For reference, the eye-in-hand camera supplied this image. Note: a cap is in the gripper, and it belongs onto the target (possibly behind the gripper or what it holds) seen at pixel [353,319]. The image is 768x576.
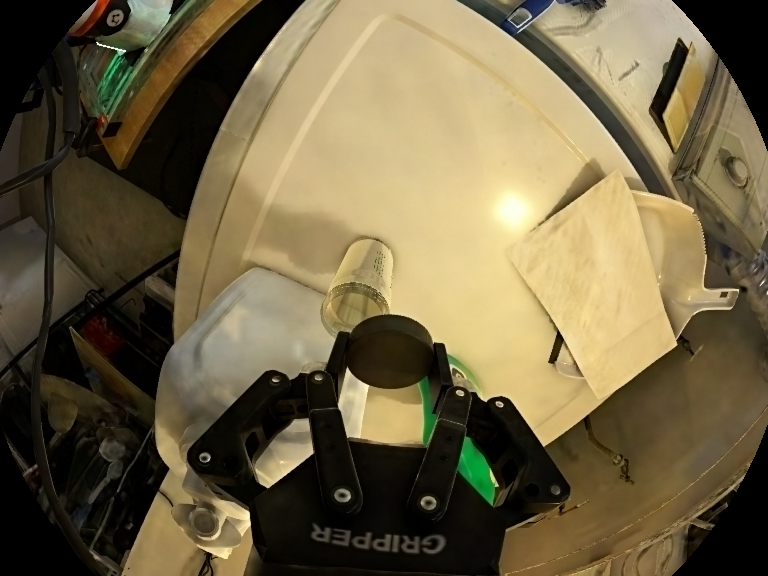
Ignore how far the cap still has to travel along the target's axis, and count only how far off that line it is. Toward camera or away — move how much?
3 mm toward the camera.

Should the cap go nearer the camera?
Yes

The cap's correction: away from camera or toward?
Toward the camera.

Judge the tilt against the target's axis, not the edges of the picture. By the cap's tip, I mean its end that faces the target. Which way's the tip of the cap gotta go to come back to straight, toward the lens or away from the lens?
Away

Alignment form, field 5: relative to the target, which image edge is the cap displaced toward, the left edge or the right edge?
Right edge

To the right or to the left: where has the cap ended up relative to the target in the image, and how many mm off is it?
To the right, 25 mm

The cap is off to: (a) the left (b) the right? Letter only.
b
